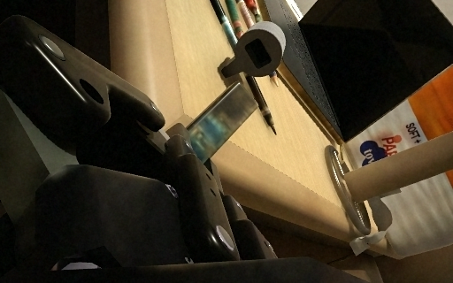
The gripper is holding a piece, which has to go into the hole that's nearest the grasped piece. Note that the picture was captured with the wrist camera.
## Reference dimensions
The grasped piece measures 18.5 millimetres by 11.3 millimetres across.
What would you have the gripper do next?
Swing the piece's back end 26 degrees right and 21 degrees up in the image, pivoting on its leading end. Roll it 9 degrees clockwise, as seen from its back end. Move the piece 3.2 mm left and 5.4 mm up in the image. Then guide it straight in.
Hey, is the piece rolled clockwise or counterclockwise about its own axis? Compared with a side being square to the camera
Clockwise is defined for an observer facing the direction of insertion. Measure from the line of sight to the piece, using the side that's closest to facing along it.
Clockwise
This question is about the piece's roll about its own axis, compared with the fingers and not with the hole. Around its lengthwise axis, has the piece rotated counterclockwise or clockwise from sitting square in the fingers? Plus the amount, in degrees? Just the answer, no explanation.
9 degrees counterclockwise
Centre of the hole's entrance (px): (258, 53)
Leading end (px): (244, 95)
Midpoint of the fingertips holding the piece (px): (179, 158)
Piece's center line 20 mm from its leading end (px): (222, 117)
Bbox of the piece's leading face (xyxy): [229, 78, 261, 110]
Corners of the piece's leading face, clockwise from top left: (229, 85), (239, 78), (261, 105), (249, 110)
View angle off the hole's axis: 14 degrees
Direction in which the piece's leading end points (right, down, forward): [0.60, -0.64, 0.48]
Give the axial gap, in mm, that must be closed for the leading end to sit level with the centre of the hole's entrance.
Unclear when looking along the axis: probably 60 to 88 mm. A look from the side would help.
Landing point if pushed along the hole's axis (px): (261, 61)
